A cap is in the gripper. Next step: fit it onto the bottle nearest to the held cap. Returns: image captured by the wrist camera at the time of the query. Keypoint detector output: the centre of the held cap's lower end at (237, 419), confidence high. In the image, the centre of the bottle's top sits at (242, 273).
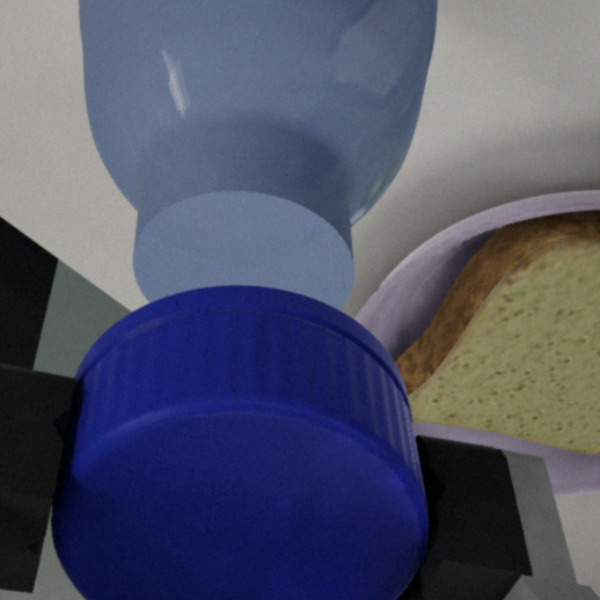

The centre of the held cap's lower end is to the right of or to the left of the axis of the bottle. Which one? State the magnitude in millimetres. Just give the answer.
Right, 0.3 mm
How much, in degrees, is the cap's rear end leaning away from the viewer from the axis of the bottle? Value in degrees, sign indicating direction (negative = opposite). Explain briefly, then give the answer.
Leading end at (237, 419)
10 mm back along its center line: (238, 484)
If it were straight, that would be at (234, 496)
The difference has a component of 10.0 px toward the viewer
At about 4.86 px/mm, that's 10.0 / 4.86 = 2.1 mm
Its rear end leans asin(2.1 / 10) = 12° that way, so its leading end points away from the viewer
Answer: -12
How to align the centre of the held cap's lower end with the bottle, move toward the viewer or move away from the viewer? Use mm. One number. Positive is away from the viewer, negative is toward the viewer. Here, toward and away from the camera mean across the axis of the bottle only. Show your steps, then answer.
Leading end at (237, 419), bottle at (242, 273)
Gap along the axis ≈ 35.4 mm
Pushed straight on, it lands at (247, 210)
Its miss has a component of 63.0 px toward the viewer
Scale that way ≈ 4.64 px/mm
Offset = 63.0 / 4.64 = 13.6 mm
Answer: 13.6
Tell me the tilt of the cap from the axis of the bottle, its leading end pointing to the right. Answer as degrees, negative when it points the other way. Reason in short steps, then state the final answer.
Leading end at (237, 419)
10 mm back along its center line: (238, 484)
If it were straight, that would be at (234, 496)
The difference has a component of 3.3 px to the right
At about 8.98 px/mm, that's 3.3 / 8.98 = 0.4 mm
Its rear end leans asin(0.4 / 10) = 2° that way, so its leading end points to the left
Answer: -2
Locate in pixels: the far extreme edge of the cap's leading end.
(233, 537)
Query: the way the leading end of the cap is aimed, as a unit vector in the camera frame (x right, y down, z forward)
[0.01, -0.47, 0.88]
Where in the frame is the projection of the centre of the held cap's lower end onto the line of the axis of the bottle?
(232, 481)
